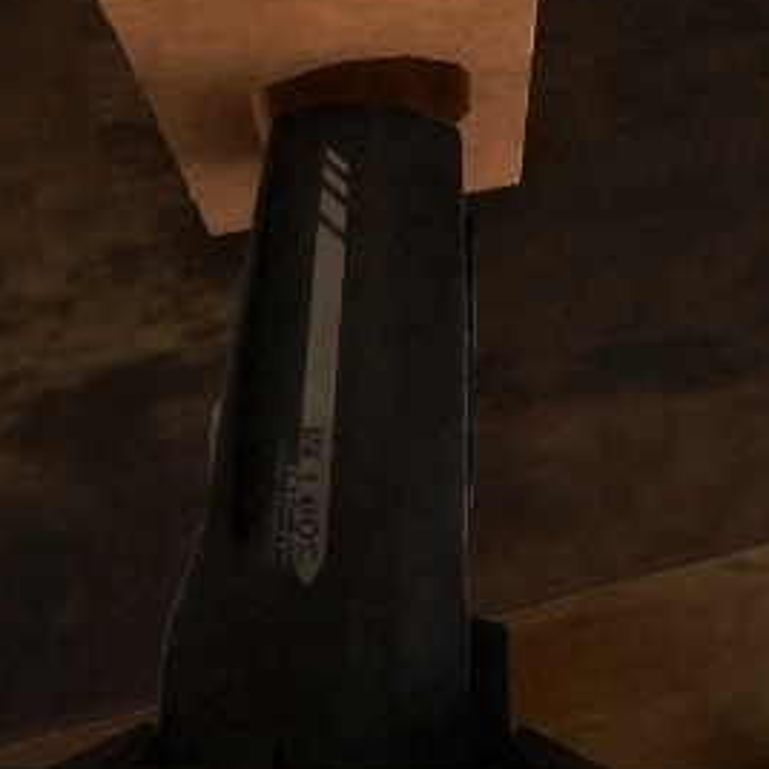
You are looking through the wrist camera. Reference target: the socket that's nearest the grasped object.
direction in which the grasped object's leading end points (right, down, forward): [0.08, -0.87, 0.49]
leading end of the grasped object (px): (365, 140)
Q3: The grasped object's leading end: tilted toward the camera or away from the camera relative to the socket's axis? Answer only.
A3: away
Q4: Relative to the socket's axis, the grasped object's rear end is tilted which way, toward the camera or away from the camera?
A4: toward
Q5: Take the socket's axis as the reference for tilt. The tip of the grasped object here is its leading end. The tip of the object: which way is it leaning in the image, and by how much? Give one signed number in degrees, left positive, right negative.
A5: -12.0°
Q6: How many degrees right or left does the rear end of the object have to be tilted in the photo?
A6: 12.0° right.
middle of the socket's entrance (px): (356, 111)
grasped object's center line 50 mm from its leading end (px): (342, 526)
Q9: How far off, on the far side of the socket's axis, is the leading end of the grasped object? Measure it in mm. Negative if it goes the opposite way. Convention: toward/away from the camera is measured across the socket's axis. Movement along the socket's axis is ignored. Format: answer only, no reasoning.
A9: -0.8
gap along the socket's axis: 4.8 mm
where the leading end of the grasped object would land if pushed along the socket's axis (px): (359, 108)
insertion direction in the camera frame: [-0.14, -0.88, 0.45]
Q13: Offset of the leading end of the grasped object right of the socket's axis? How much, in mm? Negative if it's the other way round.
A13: 0.5
